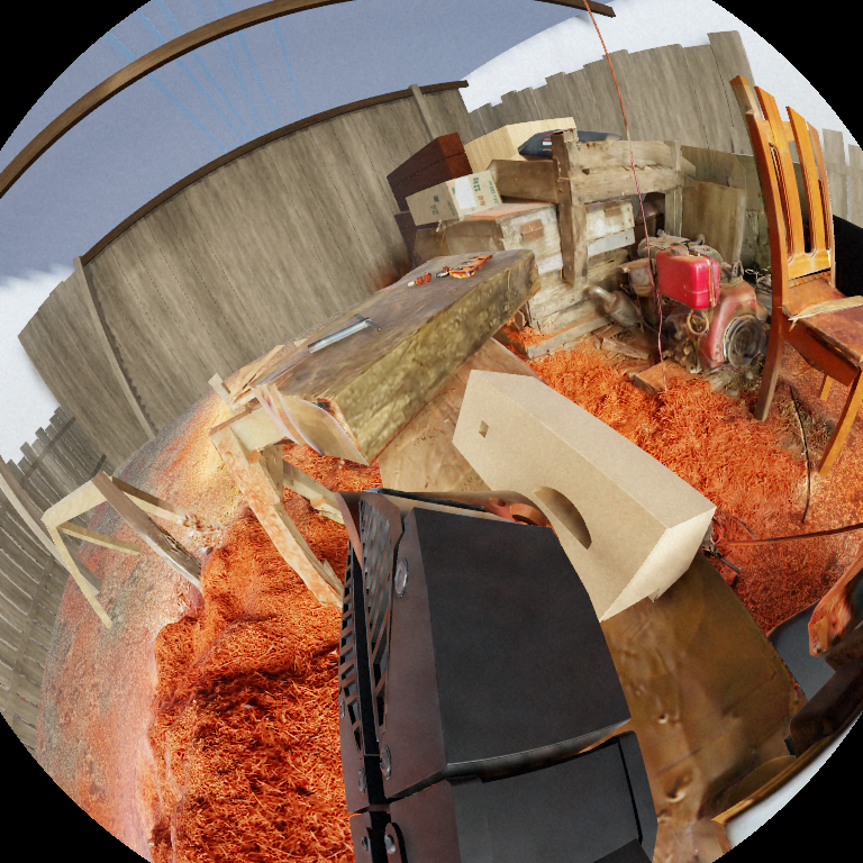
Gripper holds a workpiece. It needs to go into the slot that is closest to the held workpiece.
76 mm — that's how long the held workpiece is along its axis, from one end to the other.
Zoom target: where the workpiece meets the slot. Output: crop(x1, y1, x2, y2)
crop(260, 310, 620, 670)
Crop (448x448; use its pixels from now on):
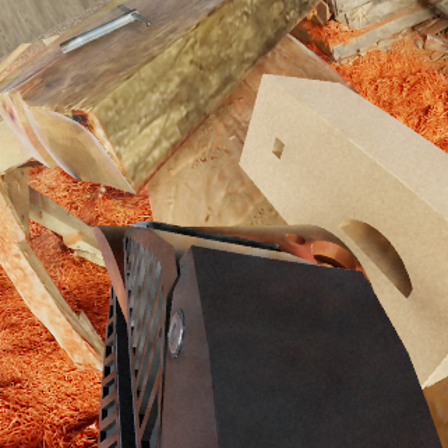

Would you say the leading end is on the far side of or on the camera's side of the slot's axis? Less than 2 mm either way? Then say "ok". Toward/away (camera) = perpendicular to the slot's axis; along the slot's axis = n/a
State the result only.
Far side

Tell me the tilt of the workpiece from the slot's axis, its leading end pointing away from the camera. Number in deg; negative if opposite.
+8.6

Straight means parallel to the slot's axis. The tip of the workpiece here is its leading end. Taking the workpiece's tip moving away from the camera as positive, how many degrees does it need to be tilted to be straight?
-8.6°
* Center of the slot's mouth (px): [377, 248]
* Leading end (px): [342, 252]
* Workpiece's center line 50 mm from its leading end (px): [208, 264]
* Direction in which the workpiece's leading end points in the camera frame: [0.84, 0.09, 0.54]
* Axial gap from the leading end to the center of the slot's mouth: 11 mm
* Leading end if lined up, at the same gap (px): [353, 252]
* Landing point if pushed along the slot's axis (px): [366, 248]
